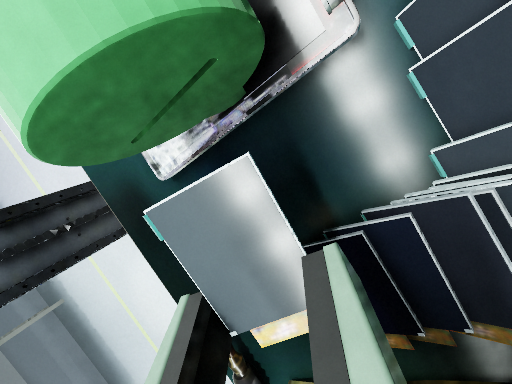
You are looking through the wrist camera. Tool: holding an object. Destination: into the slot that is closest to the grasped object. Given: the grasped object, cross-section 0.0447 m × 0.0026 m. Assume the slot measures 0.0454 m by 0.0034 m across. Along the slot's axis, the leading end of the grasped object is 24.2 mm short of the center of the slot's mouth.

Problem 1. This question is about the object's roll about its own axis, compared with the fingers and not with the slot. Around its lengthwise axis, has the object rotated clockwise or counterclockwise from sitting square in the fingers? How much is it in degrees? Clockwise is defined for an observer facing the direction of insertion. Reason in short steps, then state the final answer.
Across its leading end, its midline runs from (139, 213) to (247, 150)
Square in the fingers, that would run from (144, 209) to (245, 152)
So it's rolled about 8° clockwise
Answer: Clockwise, 8 degrees

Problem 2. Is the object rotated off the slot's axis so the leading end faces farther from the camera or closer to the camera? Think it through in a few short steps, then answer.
If it were straight, the object would be seen about 86° from end-on
It's seen about 93° from end-on
Its tail end leans 93 - 86 = 7° farther from the camera, so its leading end points closer to the camera
Answer: Closer

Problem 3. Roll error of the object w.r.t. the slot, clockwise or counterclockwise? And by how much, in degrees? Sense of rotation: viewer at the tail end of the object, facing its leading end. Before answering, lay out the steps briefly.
Across its leading end, its midline runs from (139, 213) to (247, 150)
Matched to the slot, that would run from (151, 205) to (241, 155)
So it's rolled about 17° clockwise
Answer: Clockwise, 17 degrees

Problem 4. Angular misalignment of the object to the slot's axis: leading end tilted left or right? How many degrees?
0 degrees
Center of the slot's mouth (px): (167, 107)
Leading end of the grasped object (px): (190, 184)
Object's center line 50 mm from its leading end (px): (264, 296)
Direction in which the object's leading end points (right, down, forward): [-0.50, -0.84, -0.21]
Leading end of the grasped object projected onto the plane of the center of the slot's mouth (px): (148, 119)
